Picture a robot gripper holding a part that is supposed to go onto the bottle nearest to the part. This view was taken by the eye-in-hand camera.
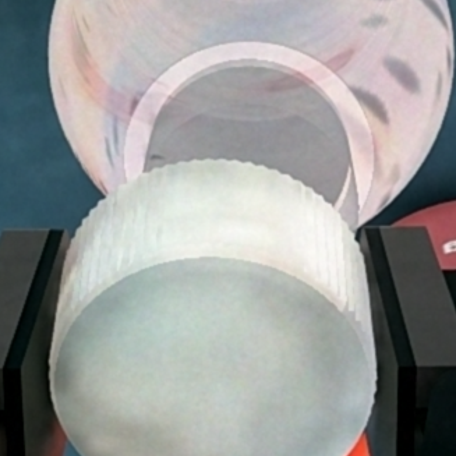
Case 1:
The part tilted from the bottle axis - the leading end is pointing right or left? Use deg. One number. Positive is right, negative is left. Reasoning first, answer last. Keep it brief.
Leading end at (214, 289)
10 mm back along its center line: (213, 345)
If it were straight, that would be at (211, 328)
The difference has a component of 1.7 px right
At about 9.84 px/mm, that's 1.7 / 9.84 = 0.2 mm
Its tail end leans asin(0.2 / 10) = 1° that way, so its leading end points left
Answer: -1
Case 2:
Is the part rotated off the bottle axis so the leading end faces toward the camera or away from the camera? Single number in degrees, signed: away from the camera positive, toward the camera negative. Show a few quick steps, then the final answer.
If it were straight, the part would be seen about 23° from end-on
It's seen about 34° from end-on
Its tail end leans 34 - 23 = 11° away from the camera, so its leading end points toward the camera
Answer: -11
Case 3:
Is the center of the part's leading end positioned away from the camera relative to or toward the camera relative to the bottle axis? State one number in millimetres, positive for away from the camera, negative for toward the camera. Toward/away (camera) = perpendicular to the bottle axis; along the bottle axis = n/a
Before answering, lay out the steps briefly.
Leading end at (214, 289), bottle at (248, 164)
Gap along the axis ≈ 34.1 mm
Pushed straight on, it lands at (221, 184)
Its miss has a component of 20.5 px away from the camera
Scale that way ≈ 7.43 px/mm
Offset = 20.5 / 7.43 = 2.8 mm
Answer: 2.8
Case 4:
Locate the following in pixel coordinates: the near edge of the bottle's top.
(253, 41)
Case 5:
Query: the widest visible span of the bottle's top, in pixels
253 px
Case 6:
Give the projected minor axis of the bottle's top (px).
237 px
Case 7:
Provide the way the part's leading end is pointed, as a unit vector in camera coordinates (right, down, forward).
[0.03, -0.45, 0.89]
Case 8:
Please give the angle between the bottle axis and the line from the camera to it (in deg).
19 degrees
